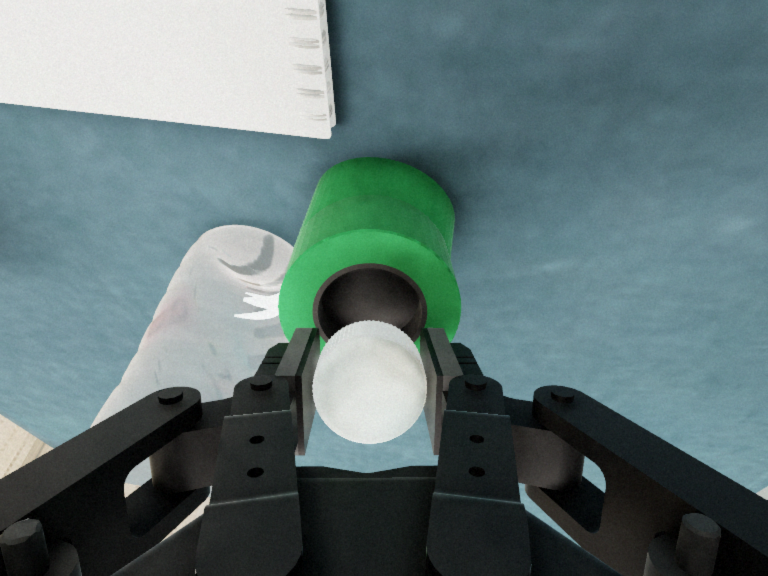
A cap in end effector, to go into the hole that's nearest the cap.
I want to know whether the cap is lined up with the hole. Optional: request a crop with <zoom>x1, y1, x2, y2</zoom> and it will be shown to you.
<zoom>260, 190, 510, 440</zoom>
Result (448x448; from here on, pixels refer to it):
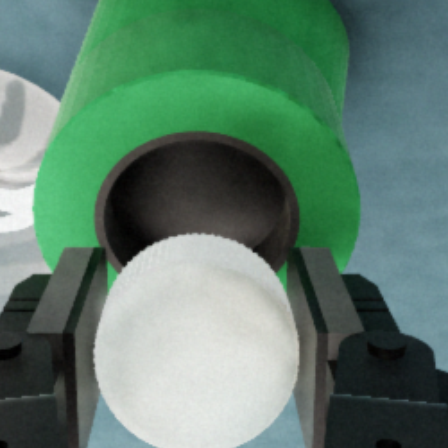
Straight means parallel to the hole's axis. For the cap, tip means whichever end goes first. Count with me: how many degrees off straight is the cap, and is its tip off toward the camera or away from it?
21.2 degrees, away from the camera.
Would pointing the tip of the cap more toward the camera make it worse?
No
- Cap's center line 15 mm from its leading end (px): [197, 354]
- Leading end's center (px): [197, 324]
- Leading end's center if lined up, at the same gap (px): [196, 281]
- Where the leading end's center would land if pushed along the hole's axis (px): [198, 263]
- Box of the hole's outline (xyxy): [103, 140, 290, 297]
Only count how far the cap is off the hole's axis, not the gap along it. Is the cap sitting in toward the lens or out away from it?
out
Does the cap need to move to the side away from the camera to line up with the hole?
No
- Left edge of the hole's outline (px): [103, 221]
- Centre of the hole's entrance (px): [197, 222]
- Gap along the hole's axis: 18.2 mm
